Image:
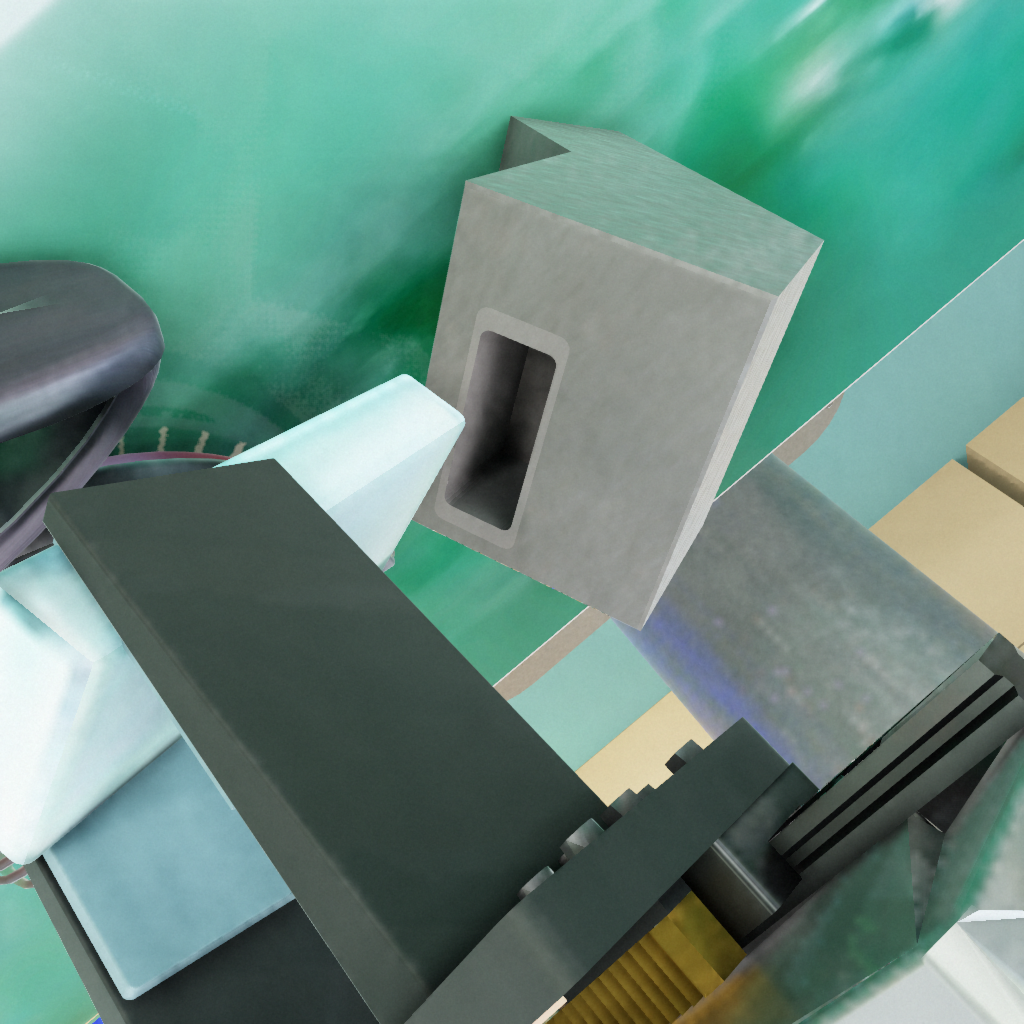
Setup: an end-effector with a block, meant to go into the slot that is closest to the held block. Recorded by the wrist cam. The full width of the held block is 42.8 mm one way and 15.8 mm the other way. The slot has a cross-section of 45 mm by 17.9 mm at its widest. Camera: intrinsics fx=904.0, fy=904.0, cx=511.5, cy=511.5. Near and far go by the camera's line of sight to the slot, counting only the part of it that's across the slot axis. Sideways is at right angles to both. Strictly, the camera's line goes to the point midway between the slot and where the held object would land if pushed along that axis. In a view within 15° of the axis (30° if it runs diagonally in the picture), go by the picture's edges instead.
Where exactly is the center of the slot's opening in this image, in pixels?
[496, 435]
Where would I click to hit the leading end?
[393, 476]
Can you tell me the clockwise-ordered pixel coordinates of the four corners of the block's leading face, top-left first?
[405, 368], [471, 417], [382, 572], [325, 528]
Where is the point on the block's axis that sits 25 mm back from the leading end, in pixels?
[322, 524]
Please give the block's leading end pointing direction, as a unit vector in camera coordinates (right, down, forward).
[0.39, -0.37, 0.84]
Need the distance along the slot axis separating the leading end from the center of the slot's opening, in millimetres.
29.1
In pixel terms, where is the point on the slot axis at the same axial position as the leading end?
[431, 488]
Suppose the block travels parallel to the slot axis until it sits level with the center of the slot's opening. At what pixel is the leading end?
[462, 426]
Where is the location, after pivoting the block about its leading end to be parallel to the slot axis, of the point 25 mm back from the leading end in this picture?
[318, 531]
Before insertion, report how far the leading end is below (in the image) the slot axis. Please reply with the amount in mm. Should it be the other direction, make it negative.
-6.3
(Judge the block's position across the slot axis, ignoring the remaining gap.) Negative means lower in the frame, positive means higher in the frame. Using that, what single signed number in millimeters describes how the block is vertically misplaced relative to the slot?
+6.3 mm
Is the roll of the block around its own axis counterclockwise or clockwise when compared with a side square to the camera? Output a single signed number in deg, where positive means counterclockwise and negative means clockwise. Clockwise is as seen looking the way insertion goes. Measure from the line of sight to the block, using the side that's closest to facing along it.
+23
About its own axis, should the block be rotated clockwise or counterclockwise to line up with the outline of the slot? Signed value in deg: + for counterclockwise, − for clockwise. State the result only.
+14
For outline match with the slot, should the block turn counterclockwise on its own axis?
Yes
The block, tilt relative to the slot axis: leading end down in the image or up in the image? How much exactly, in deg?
1° down
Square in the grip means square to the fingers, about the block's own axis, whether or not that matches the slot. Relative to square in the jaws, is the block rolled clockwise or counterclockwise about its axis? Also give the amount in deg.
1° clockwise
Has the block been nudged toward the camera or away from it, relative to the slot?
Away from it
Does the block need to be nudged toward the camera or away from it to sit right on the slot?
Toward it
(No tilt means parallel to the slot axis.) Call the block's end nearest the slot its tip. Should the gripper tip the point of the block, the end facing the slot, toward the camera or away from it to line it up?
Toward the camera
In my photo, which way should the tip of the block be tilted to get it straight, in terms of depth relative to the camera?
Toward the camera
